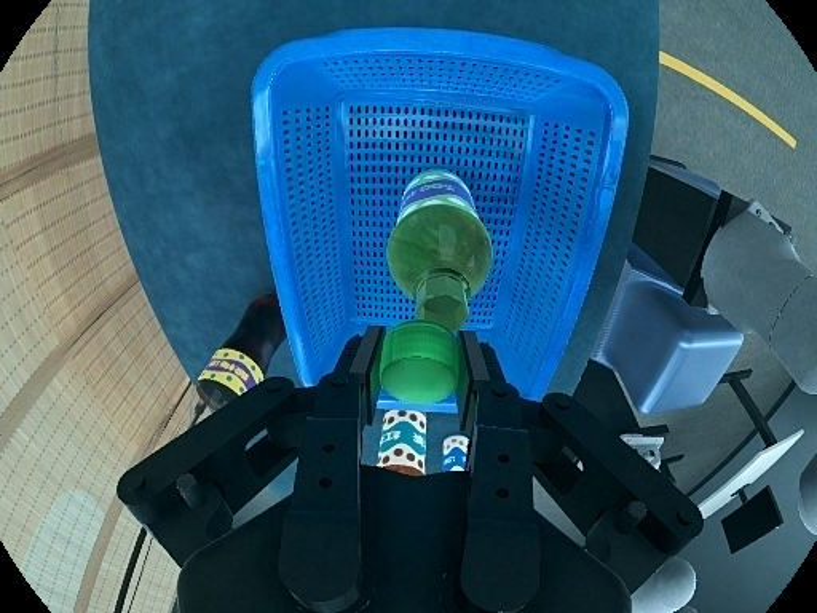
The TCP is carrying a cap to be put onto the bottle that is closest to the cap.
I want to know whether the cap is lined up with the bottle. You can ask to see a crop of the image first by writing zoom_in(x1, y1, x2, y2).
zoom_in(340, 250, 520, 430)
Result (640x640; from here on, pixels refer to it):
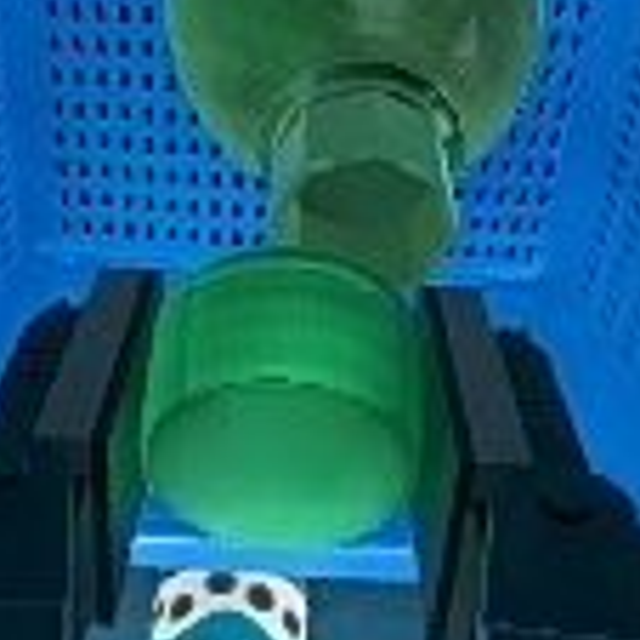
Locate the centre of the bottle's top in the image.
(364, 228)
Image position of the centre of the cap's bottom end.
(287, 348)
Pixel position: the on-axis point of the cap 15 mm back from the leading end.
(280, 450)
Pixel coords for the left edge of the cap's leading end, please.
(154, 345)
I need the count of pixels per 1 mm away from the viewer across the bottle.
6.2
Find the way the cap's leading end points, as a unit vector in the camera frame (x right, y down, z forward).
[0.07, -0.62, 0.78]
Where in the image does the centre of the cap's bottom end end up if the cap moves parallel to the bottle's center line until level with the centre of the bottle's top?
(293, 223)
